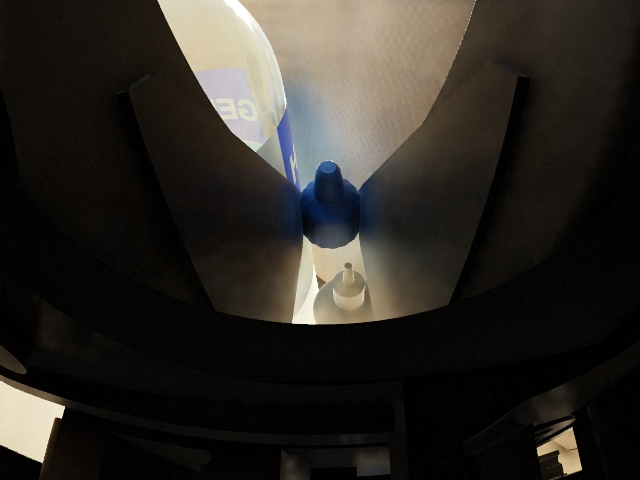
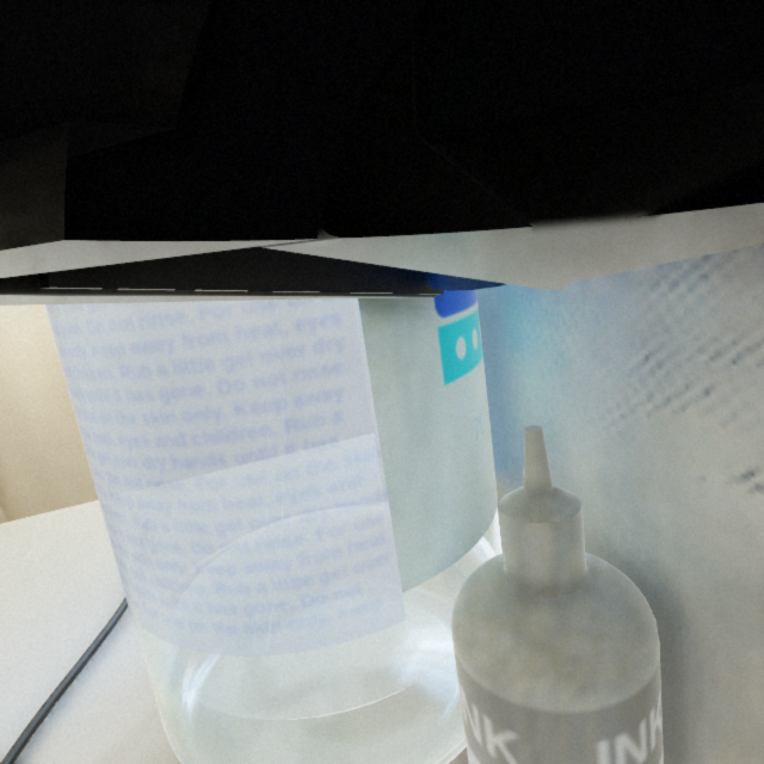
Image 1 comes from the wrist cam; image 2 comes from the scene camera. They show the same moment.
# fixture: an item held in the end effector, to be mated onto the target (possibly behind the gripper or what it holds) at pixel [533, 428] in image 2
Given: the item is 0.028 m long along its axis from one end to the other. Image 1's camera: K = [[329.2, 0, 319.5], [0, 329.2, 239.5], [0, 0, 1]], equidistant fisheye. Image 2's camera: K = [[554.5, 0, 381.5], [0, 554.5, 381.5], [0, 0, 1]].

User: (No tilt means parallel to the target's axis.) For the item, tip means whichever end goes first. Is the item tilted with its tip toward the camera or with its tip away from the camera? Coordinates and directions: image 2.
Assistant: It's tilted 10° with its tip away from the camera.
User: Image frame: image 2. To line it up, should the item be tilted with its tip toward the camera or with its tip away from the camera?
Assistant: Tilt it 10° with its tip toward the camera.
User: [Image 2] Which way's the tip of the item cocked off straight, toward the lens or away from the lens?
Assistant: Away
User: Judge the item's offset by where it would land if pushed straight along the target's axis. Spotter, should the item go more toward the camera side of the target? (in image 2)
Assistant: Yes
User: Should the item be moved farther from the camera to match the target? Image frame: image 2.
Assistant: No
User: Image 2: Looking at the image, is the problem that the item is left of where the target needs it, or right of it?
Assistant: It's left of it.
